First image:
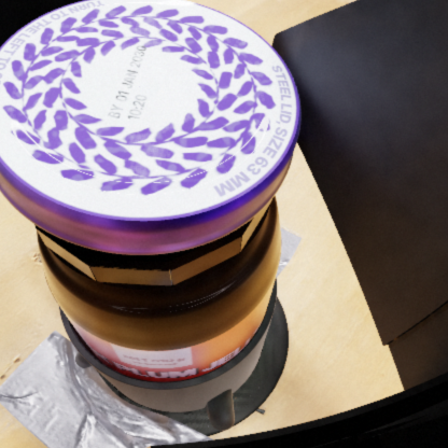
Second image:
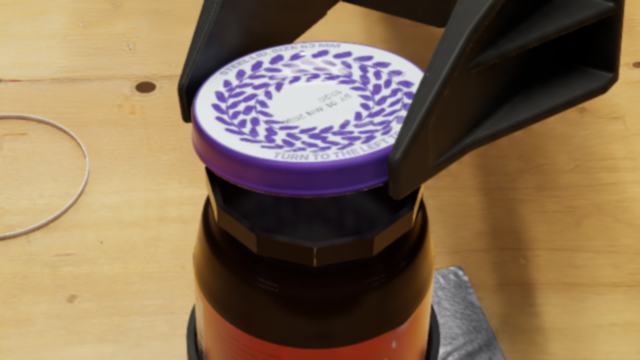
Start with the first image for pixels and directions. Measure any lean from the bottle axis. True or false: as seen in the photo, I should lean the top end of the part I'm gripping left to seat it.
True
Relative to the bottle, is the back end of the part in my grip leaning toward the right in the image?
Yes
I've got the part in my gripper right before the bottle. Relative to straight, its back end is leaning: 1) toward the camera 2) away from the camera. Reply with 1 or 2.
1
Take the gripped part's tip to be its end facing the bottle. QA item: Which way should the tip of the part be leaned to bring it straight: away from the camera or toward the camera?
The tip should be leaned 5° toward the camera.
